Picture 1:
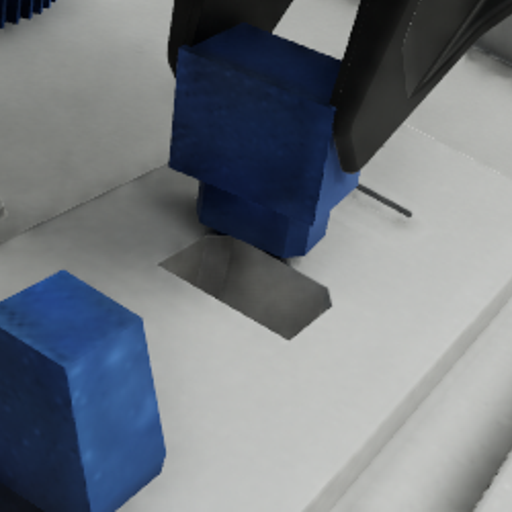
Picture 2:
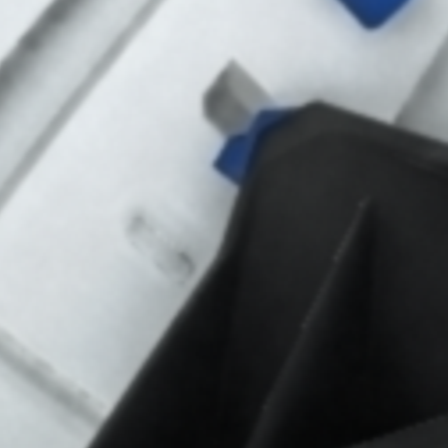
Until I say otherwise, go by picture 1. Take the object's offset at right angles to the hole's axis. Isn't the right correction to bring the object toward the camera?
Yes

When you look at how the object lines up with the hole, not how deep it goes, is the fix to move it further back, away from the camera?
No

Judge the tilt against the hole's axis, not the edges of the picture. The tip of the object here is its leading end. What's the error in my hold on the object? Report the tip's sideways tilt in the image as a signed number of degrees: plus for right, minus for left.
4°

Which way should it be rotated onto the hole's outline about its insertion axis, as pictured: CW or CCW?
CW
